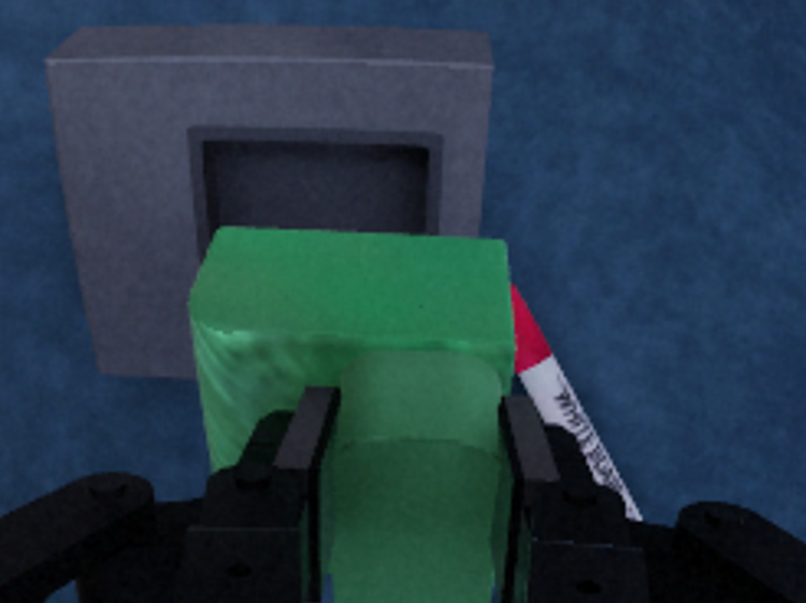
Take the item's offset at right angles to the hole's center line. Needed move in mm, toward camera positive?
-13.5 mm
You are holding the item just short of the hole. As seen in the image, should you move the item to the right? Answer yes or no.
No
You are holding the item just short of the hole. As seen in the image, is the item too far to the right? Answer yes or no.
Yes
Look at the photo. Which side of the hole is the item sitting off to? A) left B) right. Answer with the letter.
B
